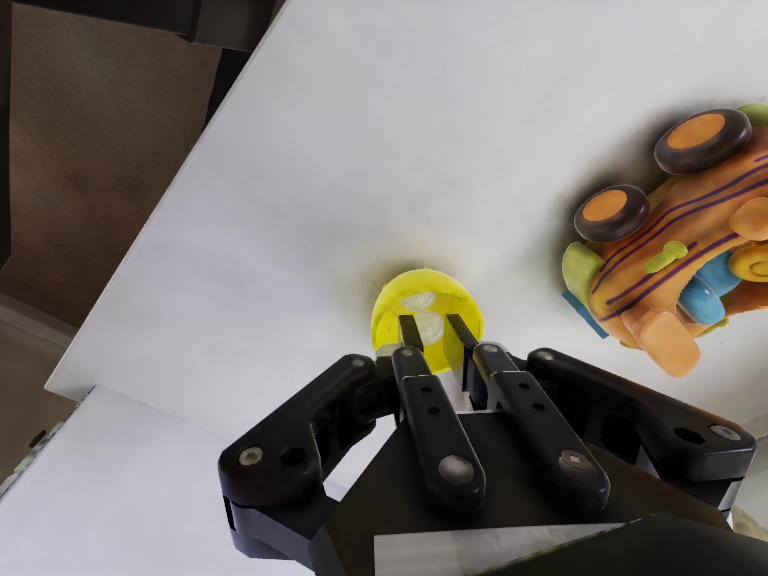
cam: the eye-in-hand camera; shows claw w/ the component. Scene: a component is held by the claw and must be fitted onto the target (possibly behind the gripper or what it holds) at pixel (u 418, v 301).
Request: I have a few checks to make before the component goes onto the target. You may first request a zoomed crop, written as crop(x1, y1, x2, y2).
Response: crop(370, 250, 470, 350)
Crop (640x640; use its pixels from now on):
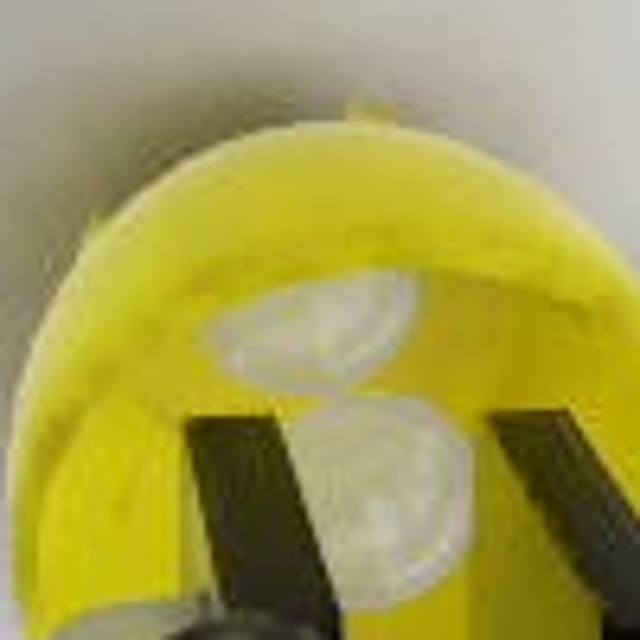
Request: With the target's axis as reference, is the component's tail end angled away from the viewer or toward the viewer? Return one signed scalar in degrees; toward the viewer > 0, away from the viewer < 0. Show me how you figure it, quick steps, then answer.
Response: If it were straight, the component would be seen about 40° from end-on
It's seen about 39° from end-on
Its tail end leans 40 - 39 = 1° toward the viewer, so its leading end points away from the viewer
So: 1
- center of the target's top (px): [312, 330]
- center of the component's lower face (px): [355, 482]
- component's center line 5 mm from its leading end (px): [365, 521]
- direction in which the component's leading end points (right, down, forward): [-0.06, -0.51, 0.86]
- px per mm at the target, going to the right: 11.4
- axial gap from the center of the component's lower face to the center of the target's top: 19.5 mm
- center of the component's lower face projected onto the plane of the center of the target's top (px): [317, 345]
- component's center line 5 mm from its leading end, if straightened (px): [366, 522]
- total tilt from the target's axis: 1 deg
